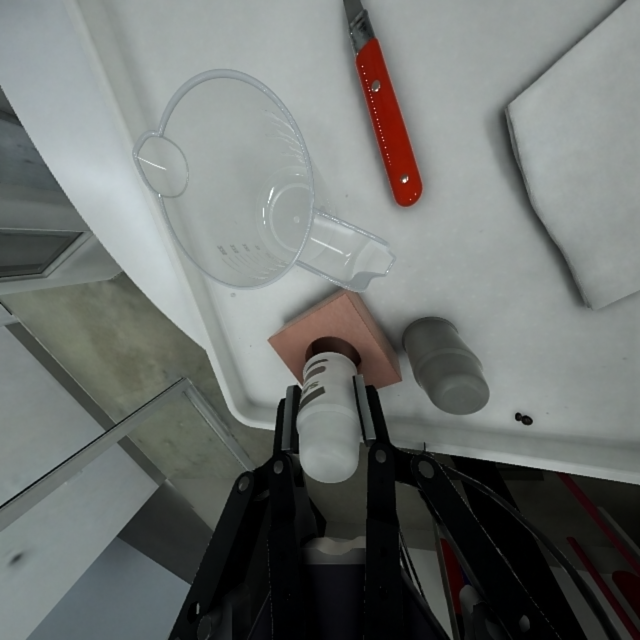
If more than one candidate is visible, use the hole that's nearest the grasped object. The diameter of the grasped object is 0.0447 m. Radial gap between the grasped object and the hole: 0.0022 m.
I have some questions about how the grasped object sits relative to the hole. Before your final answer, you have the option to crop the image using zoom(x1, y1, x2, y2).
zoom(170, 300, 400, 530)
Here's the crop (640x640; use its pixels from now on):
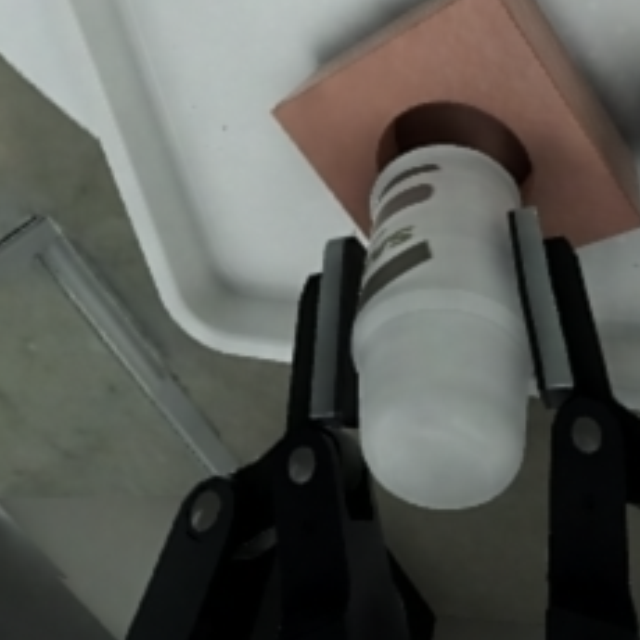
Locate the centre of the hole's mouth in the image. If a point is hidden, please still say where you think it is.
[452, 173]
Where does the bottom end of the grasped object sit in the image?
[445, 205]
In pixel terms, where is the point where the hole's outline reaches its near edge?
[475, 107]
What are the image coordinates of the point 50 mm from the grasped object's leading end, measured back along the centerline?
[443, 358]
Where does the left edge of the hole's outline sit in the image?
[378, 144]
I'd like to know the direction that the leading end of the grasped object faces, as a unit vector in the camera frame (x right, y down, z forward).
[0.06, -0.39, 0.92]
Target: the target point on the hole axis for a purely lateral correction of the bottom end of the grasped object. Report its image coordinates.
[447, 186]
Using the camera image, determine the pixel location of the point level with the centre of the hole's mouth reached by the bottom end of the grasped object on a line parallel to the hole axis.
[449, 191]
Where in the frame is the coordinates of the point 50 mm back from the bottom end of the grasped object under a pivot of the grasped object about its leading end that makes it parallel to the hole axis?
[394, 349]
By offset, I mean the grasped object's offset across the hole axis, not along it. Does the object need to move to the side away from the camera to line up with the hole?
No
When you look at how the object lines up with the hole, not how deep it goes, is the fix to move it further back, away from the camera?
No
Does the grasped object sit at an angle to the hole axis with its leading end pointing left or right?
left
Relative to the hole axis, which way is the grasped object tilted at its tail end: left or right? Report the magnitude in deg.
right, 12°
